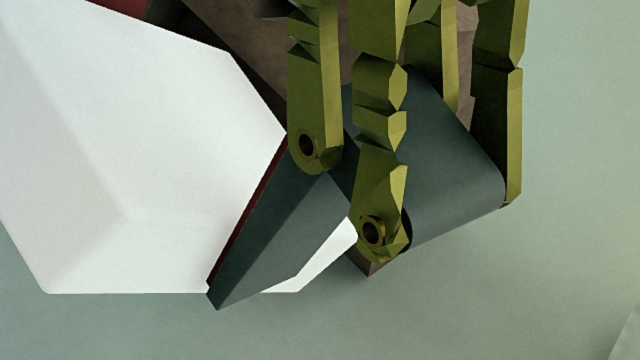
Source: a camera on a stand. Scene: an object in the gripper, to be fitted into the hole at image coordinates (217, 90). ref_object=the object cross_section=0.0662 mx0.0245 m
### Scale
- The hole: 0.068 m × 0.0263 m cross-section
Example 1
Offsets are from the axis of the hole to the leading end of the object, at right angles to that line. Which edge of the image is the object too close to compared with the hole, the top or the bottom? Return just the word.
bottom
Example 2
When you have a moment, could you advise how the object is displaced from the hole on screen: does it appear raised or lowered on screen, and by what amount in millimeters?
Lowered, 23 mm
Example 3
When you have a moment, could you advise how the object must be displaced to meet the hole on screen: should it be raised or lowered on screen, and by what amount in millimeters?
Raised, 23 mm
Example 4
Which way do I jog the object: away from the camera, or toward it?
away
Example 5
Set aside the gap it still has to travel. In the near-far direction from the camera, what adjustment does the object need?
Move it farther from the camera.
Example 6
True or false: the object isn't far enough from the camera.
True
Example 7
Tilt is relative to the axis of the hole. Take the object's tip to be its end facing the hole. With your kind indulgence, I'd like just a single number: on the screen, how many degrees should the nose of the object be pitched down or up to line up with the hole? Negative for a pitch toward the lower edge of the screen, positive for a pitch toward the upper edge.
+12°
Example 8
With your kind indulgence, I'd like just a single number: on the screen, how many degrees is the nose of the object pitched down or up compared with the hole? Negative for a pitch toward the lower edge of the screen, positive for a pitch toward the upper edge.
-12°
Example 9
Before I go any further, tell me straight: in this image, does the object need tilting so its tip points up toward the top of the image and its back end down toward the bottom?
Yes
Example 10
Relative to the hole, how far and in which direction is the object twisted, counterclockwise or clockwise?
It's twisted 10° clockwise.
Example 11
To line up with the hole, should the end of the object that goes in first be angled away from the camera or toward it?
toward
